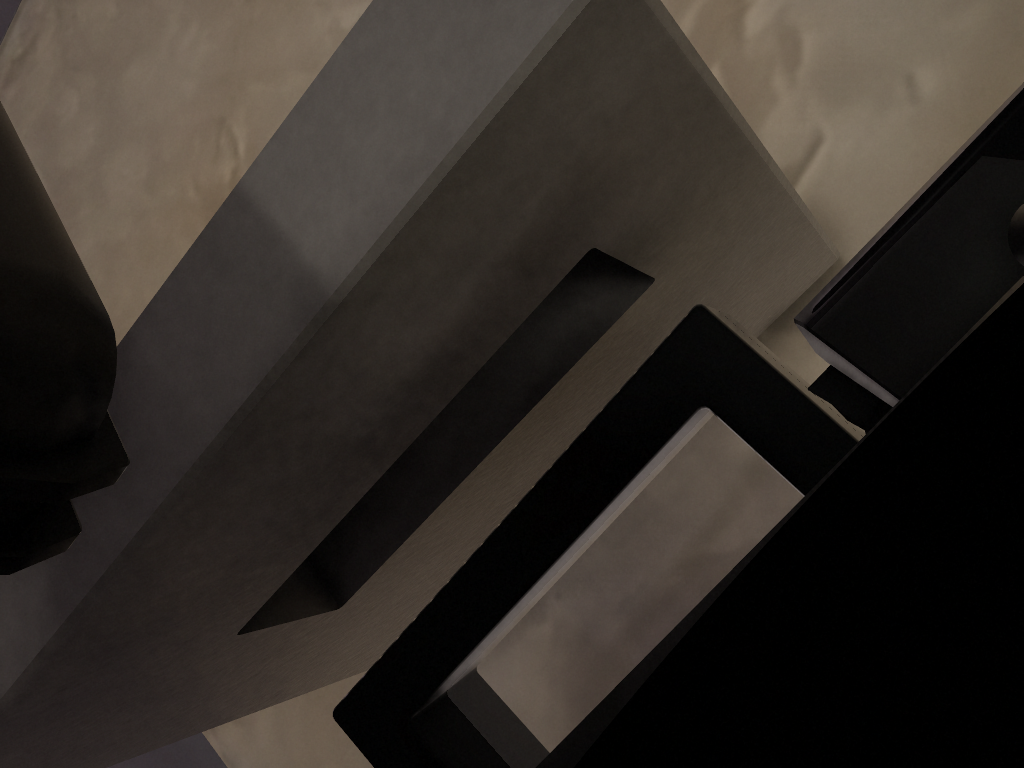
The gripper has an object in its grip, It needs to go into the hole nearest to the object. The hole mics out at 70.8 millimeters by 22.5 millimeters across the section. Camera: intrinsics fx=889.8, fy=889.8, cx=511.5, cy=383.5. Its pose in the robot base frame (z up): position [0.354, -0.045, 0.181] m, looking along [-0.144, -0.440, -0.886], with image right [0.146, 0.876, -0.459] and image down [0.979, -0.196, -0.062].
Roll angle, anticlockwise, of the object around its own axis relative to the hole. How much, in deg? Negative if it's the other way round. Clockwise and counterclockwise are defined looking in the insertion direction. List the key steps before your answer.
Across its leading end, its midline runs from (369, 686) to (713, 305)
Matched to the hole, that would run from (372, 684) to (712, 305)
So it's rolled about 1° clockwise
Answer: -1
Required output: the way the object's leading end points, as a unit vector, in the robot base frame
[-0.80, -0.58, 0.13]
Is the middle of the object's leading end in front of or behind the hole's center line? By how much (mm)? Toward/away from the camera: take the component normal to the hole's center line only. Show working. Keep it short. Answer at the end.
Leading end at (527, 511), hole at (444, 458)
Gap along the axis ≈ 12.9 mm
Pushed straight in, it lands at (469, 437)
Its miss has a component of 0.9 px toward the viewer
Scale that way ≈ 2.56 px/mm
Offset = 0.9 / 2.56 = 0.4 mm
Answer: 0.4 mm in front
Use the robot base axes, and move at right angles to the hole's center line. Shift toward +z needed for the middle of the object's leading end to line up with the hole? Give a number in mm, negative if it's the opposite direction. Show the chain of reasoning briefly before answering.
Move to the right ≈ -4.4 mm, along [-0.50, 0.77, -0.40]
Move away from the viewer ≈ 0.4 mm, along [0.22, -0.34, -0.91]
z: -4.4 × -0.4 + 0.4 × -0.91 = 1.4 mm
Answer: +1.4
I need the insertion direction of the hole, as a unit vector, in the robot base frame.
[-0.84, -0.54, 0.00]
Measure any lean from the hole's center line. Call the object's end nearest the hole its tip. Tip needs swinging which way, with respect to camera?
Away from the camera.
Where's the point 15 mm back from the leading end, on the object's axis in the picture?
(611, 596)
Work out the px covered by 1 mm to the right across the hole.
7.5
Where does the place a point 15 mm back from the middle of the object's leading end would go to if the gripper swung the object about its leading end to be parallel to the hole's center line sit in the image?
(601, 604)
